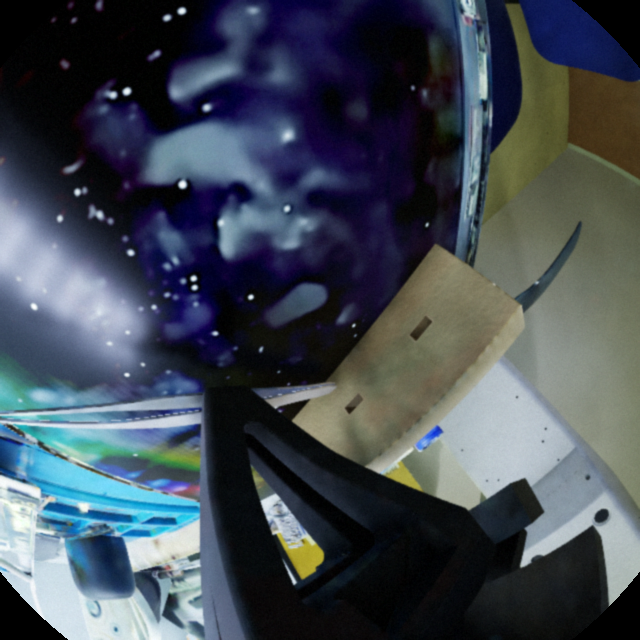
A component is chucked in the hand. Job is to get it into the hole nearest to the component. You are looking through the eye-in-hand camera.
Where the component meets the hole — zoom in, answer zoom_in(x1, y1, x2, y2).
zoom_in(250, 290, 390, 430)
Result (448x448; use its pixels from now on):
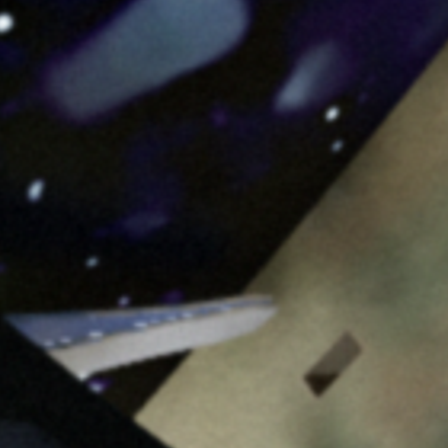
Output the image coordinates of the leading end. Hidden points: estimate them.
[262, 313]
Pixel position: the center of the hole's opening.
[332, 364]
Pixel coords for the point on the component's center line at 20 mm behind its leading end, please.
[154, 333]
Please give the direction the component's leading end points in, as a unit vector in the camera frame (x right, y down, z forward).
[0.67, 0.06, 0.74]
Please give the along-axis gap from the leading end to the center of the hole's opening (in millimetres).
2.5 mm
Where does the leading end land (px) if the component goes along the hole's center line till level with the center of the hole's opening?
[274, 313]
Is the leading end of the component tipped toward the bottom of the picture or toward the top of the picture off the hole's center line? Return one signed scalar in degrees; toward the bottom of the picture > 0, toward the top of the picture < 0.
-9.1
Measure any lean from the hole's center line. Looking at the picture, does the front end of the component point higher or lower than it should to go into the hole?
higher
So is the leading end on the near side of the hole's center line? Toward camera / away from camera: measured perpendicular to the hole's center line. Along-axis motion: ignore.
No
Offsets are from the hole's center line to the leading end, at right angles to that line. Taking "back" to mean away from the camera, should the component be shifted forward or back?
forward
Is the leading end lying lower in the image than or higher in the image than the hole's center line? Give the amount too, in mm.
Higher, 6.6 mm
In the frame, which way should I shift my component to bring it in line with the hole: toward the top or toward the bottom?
bottom
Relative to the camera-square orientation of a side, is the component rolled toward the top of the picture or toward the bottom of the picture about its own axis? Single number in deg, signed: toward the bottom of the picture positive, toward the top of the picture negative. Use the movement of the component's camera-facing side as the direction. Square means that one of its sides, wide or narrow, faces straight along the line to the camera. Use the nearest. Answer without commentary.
-25.3
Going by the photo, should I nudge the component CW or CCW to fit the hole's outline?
Nudge it 8.5° CCW.
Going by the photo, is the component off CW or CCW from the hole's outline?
It's off 8.5° CW.
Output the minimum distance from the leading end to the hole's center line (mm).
11.9 mm
